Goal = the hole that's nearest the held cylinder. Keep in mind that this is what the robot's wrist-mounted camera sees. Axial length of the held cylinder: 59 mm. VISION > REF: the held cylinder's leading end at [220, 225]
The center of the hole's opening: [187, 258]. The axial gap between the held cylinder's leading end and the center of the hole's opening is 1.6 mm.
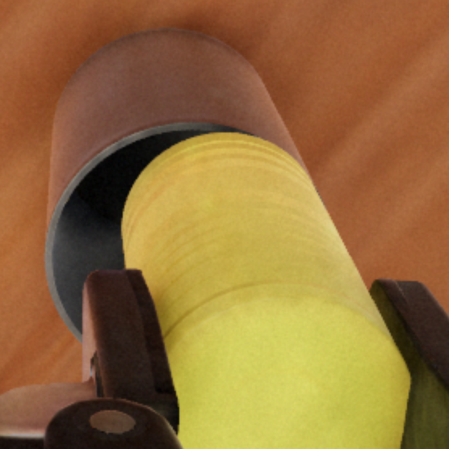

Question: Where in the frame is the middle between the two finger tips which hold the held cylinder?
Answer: [248, 346]
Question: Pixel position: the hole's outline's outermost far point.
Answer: [215, 376]
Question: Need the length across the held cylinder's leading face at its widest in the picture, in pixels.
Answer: 200 px
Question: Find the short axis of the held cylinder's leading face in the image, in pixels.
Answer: 181 px
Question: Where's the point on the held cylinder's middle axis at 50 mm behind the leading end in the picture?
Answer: [267, 379]
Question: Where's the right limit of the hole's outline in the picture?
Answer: [323, 228]
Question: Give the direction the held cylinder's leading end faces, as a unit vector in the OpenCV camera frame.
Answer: [0.07, -0.36, 0.93]
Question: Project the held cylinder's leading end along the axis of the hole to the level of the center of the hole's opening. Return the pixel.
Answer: [219, 221]
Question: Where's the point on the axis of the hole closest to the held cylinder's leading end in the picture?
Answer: [188, 263]
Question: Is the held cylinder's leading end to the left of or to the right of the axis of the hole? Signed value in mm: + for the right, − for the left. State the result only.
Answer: 5.9
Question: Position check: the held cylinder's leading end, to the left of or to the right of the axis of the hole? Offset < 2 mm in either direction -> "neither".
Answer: right
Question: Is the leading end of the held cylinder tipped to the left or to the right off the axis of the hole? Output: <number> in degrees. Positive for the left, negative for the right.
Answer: 1
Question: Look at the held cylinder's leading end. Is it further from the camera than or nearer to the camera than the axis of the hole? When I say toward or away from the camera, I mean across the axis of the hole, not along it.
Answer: nearer
